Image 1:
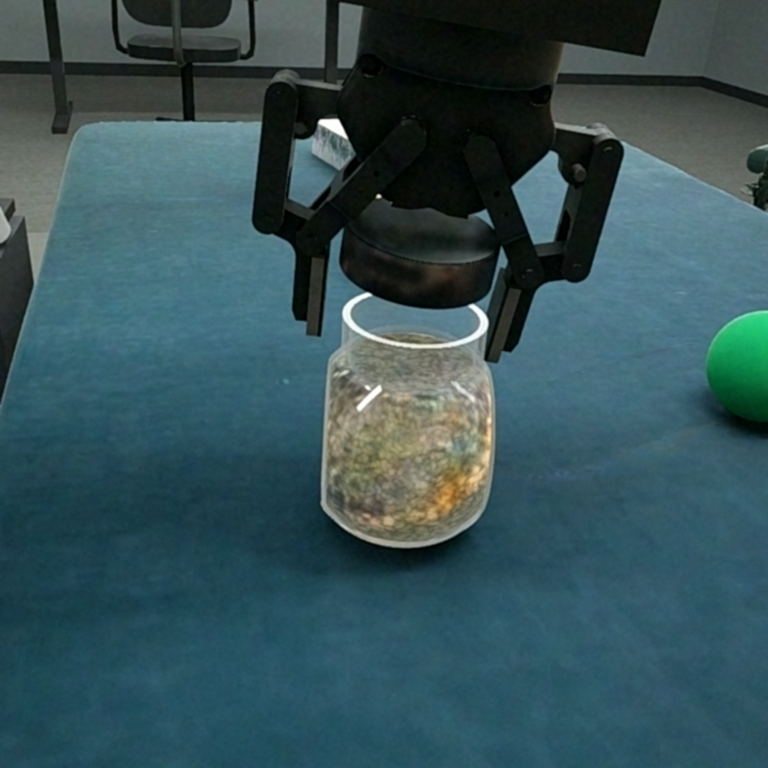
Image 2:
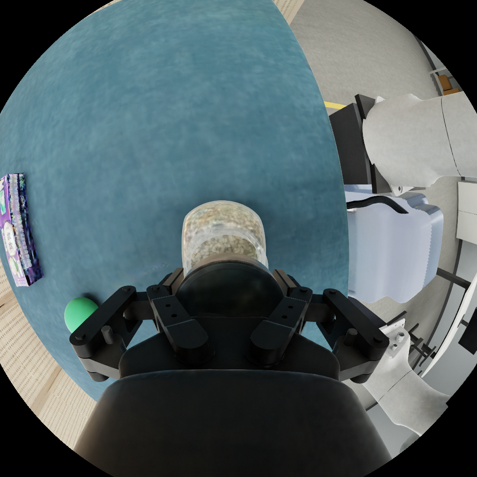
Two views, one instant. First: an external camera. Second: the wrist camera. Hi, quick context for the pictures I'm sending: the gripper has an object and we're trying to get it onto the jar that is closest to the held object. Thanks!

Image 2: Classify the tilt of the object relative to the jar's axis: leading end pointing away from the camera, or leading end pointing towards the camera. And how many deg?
away, 7 deg

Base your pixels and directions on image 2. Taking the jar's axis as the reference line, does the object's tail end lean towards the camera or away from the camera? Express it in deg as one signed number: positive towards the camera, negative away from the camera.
+7

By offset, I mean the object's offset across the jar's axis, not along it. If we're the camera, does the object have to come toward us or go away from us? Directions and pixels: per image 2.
toward us

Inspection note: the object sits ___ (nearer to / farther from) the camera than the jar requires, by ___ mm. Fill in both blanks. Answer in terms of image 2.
Farther from, 14 mm
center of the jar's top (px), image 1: (415, 316)
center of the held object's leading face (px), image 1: (415, 270)
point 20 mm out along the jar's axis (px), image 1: (419, 271)
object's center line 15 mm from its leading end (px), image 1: (421, 238)
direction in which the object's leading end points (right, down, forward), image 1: [-0.15, 0.81, 0.56]
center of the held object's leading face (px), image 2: (229, 301)
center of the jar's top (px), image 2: (226, 273)
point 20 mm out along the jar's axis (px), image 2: (229, 286)
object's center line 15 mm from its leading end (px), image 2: (229, 312)
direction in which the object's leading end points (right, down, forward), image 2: [-0.05, -0.12, 0.99]
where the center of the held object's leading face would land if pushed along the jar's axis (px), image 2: (227, 290)
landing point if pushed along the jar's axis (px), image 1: (412, 303)

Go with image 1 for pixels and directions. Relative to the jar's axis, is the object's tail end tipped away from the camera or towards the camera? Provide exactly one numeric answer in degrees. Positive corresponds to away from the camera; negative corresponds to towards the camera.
-6
